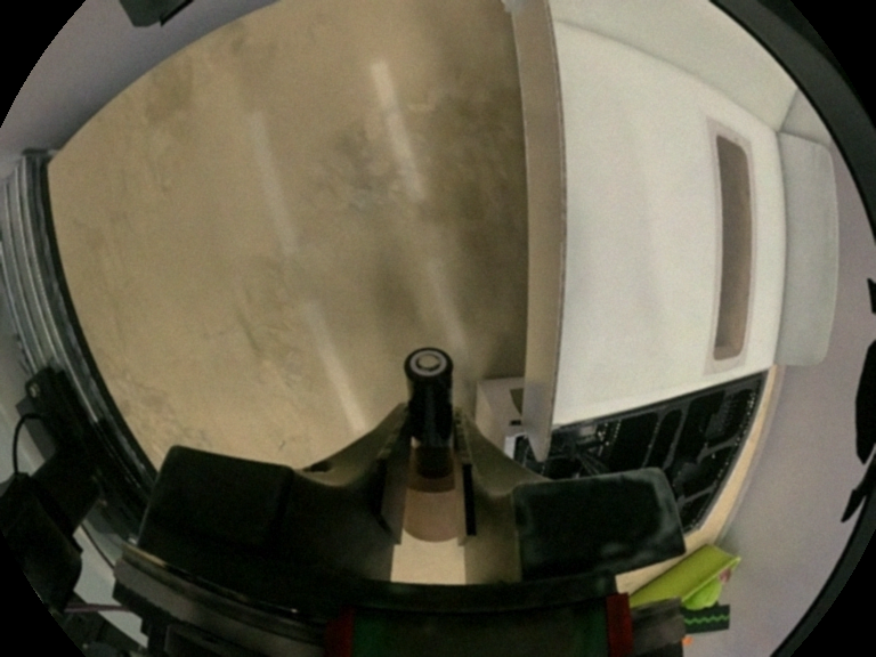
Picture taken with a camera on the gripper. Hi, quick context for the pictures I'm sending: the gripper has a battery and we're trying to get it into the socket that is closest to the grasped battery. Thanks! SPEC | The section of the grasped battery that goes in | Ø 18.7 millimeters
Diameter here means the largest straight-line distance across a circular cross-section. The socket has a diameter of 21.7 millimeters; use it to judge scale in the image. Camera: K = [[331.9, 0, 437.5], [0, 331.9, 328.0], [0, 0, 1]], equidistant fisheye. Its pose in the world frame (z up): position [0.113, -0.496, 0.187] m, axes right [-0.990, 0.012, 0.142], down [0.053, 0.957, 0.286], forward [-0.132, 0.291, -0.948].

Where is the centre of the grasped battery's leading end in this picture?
[433, 455]
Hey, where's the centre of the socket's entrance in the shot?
[433, 465]
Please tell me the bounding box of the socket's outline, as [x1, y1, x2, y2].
[413, 452, 454, 479]
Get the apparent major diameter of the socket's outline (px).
42 px
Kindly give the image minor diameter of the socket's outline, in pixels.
27 px
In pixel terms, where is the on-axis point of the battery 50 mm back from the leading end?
[430, 390]
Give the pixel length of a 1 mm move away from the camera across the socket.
1.2
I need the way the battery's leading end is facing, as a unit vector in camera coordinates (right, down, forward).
[0.01, 0.79, 0.61]
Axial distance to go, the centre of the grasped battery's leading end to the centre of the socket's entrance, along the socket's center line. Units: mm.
6.3 mm
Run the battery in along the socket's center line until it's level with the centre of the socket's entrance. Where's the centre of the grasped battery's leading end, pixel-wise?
[433, 464]
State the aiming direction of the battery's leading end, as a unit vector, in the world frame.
[-0.05, 0.94, -0.35]
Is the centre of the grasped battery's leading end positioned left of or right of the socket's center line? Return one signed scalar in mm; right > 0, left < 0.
-0.3
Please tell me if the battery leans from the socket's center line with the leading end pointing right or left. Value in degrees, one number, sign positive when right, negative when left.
1
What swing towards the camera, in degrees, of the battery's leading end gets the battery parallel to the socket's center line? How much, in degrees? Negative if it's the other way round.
21
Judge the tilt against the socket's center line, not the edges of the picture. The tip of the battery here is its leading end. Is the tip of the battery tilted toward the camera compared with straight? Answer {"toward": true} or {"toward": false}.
{"toward": false}
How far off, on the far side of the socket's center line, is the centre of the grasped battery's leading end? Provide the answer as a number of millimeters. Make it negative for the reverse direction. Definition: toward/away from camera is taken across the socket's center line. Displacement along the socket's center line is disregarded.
0.6
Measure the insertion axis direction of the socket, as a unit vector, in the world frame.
[0.00, 1.00, 0.00]
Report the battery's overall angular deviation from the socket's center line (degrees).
21°
